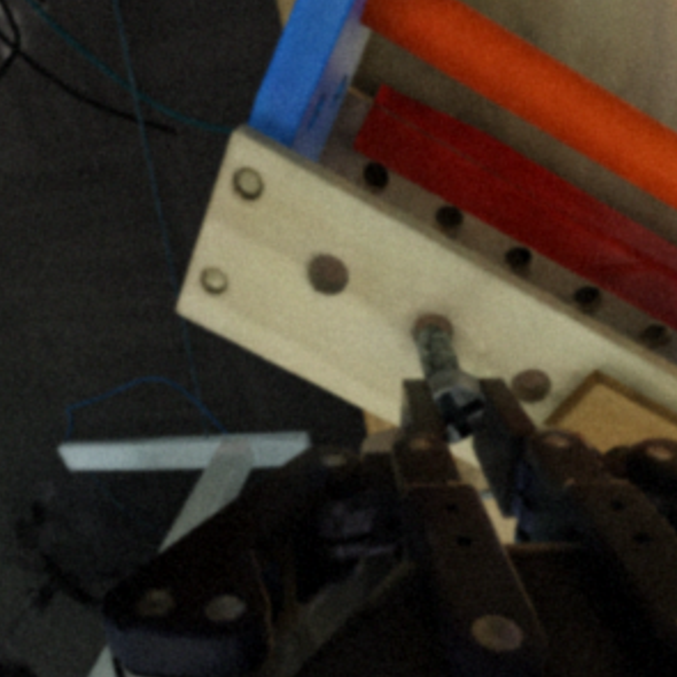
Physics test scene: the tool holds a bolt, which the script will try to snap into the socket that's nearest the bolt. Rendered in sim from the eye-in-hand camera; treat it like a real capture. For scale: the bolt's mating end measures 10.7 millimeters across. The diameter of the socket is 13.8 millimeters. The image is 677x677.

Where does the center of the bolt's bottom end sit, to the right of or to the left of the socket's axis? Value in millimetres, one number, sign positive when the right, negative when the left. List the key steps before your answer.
Leading end at (430, 333), socket at (432, 332)
Gap along the axis ≈ 4.7 mm
Pushed straight in, it lands at (431, 326)
Its miss has a component of 2.6 px to the left
Scale that way ≈ 2.95 px/mm
Offset = 2.6 / 2.95 = 0.9 mm
So: -0.9

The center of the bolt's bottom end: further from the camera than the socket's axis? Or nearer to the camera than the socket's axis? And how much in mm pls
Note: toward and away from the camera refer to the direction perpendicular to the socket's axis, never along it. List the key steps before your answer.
Leading end at (430, 333), socket at (432, 332)
Gap along the axis ≈ 4.7 mm
Pushed straight in, it lands at (431, 326)
Its miss has a component of 5.9 px nearer to the camera
Scale that way ≈ 2.62 px/mm
Offset = 5.9 / 2.62 = 2.3 mm
So: nearer, 2.3 mm

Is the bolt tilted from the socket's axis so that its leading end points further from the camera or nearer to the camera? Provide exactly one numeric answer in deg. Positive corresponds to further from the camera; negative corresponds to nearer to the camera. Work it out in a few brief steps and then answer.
Leading end at (430, 333)
50 mm back along its center line: (454, 413)
If it were straight, that would be at (414, 421)
The difference has a component of 12.1 px nearer to the camera
At about 2.98 px/mm, that's 12.1 / 2.98 = 4.1 mm
Its tail end leans asin(4.1 / 50) = 5° that way, so its leading end points further from the camera
So: 5

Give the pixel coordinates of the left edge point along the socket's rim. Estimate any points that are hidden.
(412, 329)

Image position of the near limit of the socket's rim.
(436, 314)

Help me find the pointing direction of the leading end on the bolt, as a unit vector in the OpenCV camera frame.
[0.00, -0.57, 0.82]

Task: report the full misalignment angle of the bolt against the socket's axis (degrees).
13°
